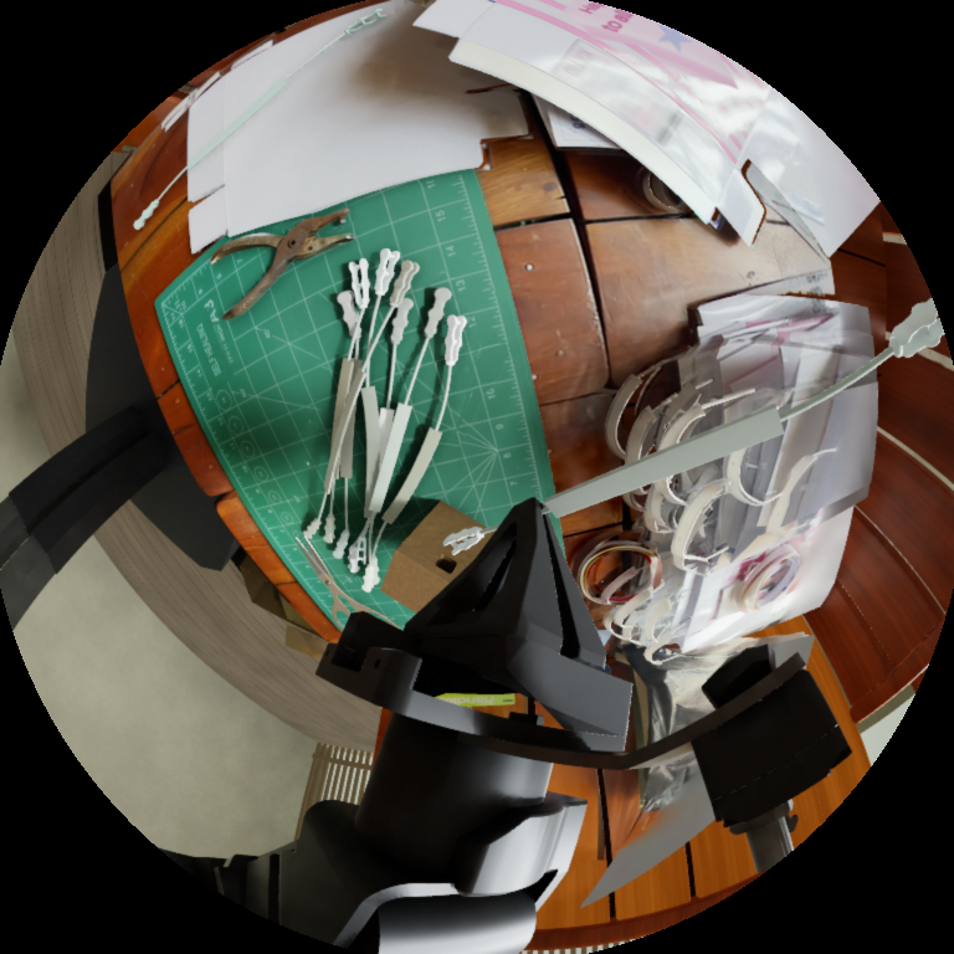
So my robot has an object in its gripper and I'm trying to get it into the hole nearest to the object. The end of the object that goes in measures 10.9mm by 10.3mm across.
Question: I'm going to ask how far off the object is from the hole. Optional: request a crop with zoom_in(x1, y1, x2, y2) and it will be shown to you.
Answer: zoom_in(400, 450, 530, 580)
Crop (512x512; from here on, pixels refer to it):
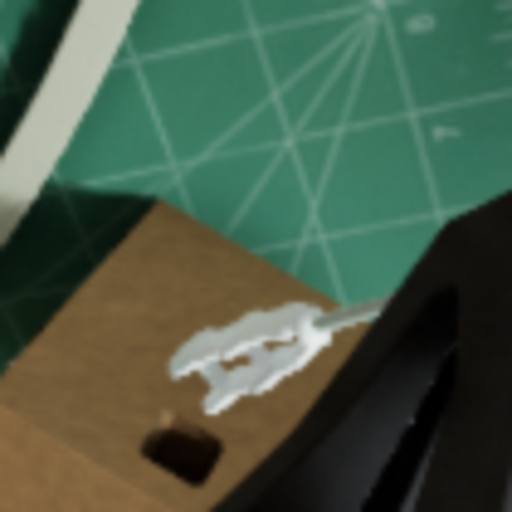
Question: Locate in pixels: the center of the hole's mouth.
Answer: x=182, y=448
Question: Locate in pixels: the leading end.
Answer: x=197, y=375
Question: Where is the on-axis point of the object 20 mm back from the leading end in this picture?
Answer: x=268, y=348
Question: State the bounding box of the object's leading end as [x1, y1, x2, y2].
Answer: [160, 334, 233, 417]
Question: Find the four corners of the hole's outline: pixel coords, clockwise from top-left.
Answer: x=165, y=407, x=228, y=444, x=200, y=491, x=134, y=451
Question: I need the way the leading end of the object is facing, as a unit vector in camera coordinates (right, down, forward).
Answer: [-0.56, 0.35, 0.75]
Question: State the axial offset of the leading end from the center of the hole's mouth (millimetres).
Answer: 24
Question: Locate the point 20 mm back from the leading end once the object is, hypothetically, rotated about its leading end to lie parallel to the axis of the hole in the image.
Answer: x=246, y=285
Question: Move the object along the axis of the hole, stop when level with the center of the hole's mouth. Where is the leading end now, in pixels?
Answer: x=146, y=469
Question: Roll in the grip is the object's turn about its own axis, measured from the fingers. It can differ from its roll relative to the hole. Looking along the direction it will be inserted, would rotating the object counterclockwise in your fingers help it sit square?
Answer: Yes
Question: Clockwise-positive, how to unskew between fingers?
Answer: -18°
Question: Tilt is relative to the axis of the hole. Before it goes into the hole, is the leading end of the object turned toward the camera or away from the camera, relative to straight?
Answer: away
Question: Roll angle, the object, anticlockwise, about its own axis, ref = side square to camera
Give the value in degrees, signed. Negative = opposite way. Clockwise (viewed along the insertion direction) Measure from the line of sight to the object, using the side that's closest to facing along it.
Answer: 24
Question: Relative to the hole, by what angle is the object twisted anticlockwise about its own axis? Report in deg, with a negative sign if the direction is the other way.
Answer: -4
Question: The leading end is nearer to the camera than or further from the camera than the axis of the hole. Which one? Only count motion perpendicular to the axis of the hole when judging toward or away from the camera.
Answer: nearer
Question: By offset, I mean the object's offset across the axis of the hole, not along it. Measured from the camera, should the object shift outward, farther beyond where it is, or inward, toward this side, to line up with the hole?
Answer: Outward
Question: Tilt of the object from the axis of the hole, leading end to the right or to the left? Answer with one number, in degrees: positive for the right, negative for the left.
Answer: -21
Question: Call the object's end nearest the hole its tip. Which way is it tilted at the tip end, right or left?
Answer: left
